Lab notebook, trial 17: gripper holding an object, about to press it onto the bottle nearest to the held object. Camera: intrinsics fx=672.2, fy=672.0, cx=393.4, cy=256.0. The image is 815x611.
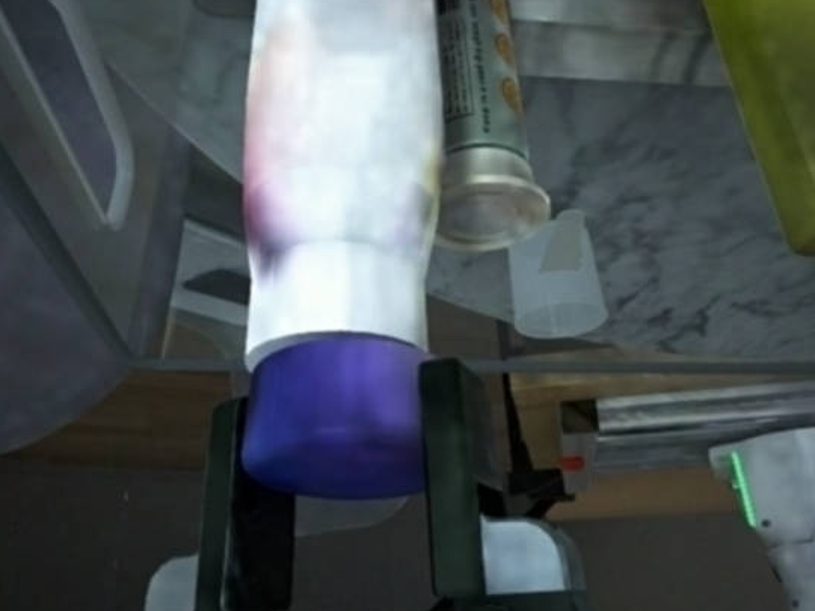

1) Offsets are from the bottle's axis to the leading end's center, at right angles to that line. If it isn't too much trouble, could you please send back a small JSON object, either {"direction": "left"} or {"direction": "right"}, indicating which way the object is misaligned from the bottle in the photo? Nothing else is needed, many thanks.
{"direction": "right"}
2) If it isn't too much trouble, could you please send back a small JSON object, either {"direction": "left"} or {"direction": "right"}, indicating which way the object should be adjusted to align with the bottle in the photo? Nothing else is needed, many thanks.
{"direction": "left"}
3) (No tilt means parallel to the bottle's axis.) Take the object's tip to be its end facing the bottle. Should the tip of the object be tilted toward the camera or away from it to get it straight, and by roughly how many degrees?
Toward the camera, 5°
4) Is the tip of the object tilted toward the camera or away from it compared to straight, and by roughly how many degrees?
Away from the camera, 5°
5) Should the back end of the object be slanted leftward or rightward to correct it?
It should be slanted rightward.
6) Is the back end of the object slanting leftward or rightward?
It slants leftward.
